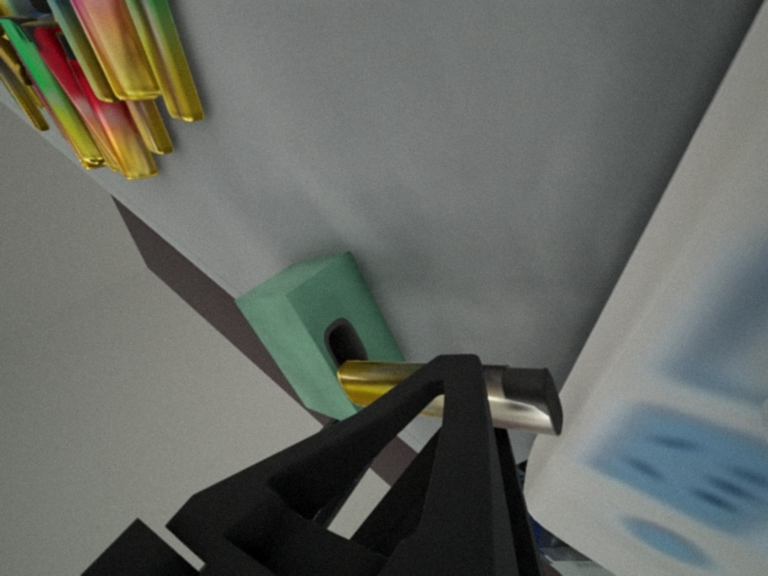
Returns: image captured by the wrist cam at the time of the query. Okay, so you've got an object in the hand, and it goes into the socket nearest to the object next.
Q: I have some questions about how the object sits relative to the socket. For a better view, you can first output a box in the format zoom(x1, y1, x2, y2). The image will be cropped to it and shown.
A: zoom(240, 270, 410, 440)
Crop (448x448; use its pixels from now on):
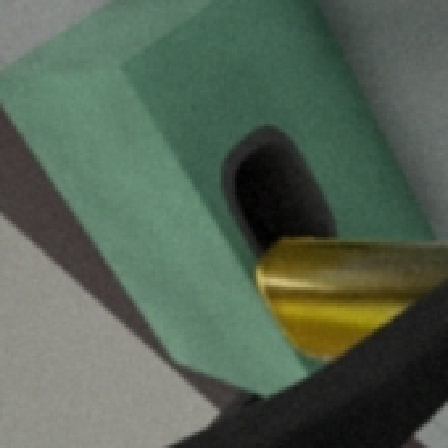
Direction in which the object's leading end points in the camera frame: [-0.75, 0.13, 0.64]
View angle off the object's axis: 43°
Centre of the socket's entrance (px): x=283, y=211

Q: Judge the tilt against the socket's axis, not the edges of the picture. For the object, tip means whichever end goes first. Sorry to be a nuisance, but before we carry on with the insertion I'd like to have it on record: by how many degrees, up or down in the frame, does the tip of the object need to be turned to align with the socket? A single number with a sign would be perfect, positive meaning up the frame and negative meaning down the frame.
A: +5°

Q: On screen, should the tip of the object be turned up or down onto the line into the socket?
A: up
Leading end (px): x=289, y=297
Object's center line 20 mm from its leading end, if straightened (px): x=374, y=317
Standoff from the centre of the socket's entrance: 6.8 mm
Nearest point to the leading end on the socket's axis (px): x=308, y=214
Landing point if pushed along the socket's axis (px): x=264, y=291

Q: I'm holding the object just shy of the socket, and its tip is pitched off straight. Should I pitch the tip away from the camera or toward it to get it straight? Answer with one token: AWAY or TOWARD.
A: AWAY
